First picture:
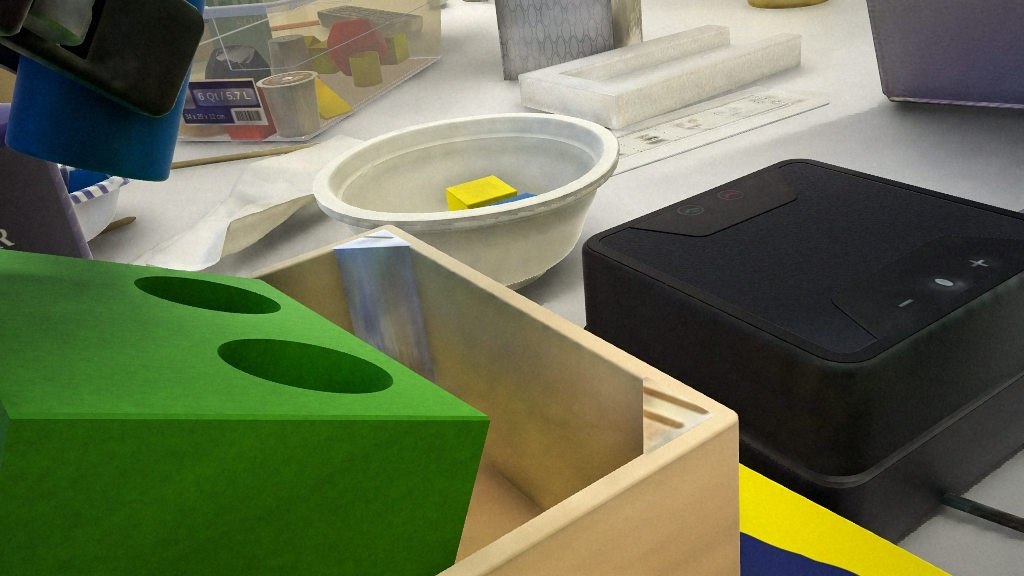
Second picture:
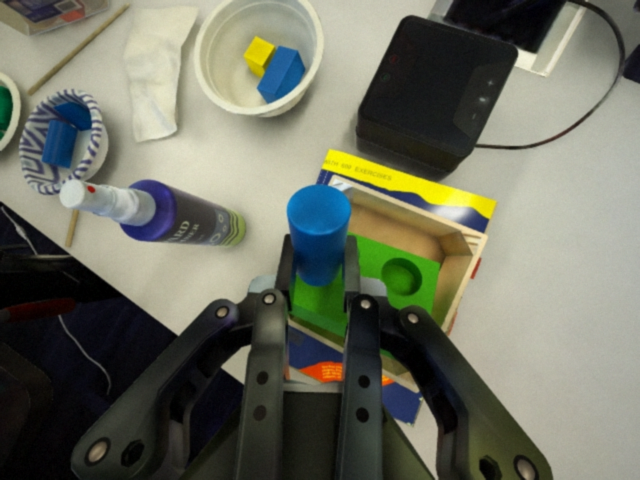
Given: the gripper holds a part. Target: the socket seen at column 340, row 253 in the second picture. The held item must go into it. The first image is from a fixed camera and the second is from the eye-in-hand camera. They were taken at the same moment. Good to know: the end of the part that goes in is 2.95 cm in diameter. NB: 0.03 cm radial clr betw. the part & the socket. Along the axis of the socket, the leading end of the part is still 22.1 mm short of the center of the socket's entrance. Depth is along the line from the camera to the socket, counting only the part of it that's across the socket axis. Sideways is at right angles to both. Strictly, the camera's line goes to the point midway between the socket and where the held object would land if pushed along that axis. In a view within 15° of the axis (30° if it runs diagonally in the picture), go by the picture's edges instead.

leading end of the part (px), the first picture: (89,164)
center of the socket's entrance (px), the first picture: (209,294)
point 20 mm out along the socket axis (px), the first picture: (228,203)
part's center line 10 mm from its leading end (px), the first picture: (99,114)
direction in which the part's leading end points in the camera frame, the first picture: [-0.25, 0.96, 0.11]
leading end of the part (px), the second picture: (318,265)
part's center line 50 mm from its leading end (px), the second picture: (318,219)
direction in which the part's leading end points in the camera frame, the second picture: [-0.01, 0.53, 0.85]
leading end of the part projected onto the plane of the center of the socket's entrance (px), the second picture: (318,279)
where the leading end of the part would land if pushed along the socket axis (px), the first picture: (69,272)
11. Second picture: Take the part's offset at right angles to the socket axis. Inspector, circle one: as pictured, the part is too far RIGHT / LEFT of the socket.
Left
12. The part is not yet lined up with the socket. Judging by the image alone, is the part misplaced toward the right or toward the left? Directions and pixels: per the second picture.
Toward the left
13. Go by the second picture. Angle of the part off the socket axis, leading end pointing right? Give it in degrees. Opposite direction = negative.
0
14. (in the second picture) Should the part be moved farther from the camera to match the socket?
Yes
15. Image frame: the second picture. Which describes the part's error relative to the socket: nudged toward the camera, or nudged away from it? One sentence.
It's nudged toward the camera.
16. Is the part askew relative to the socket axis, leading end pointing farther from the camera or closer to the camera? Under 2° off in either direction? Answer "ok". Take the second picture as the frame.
ok
